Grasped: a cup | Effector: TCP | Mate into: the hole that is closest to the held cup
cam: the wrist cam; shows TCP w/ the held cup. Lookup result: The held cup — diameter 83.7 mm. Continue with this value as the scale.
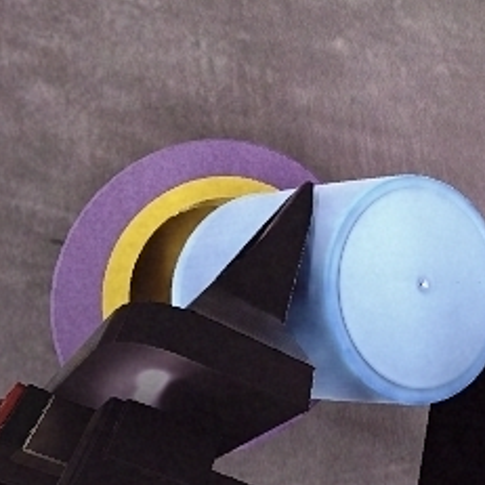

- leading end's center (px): (273, 288)
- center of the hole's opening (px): (229, 288)
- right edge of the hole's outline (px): (314, 286)
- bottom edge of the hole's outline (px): (224, 384)
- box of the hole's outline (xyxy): [129, 197, 314, 385]

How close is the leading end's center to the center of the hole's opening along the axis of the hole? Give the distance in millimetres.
Can't tell exactly when looking along the axis: probably 19 to 44 mm. A side view would settle it.
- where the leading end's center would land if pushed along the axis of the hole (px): (257, 287)

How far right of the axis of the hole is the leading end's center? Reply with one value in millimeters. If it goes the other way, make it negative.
13.3

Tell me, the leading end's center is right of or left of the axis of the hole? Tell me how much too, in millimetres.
right, 13.3 mm

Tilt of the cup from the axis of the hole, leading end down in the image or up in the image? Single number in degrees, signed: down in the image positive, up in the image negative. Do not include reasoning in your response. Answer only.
2.5

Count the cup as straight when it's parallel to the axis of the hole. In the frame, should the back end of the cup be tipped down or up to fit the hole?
down
